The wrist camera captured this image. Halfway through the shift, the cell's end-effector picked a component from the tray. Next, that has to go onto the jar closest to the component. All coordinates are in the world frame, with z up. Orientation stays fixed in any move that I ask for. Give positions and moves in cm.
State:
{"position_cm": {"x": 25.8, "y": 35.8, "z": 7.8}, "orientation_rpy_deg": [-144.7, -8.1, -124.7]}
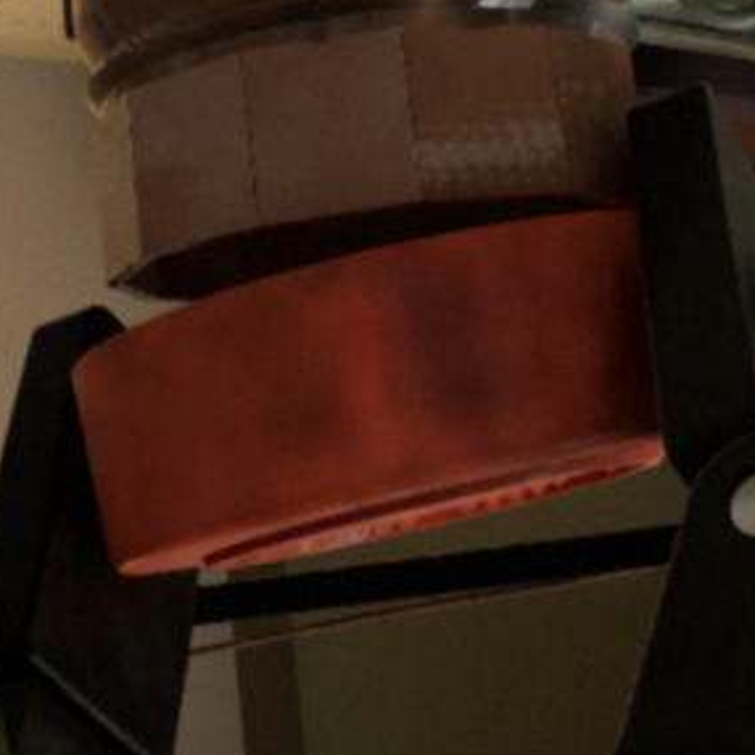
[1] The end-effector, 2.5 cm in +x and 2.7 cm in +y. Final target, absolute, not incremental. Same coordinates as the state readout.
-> {"x": 28.3, "y": 38.5, "z": 7.8}
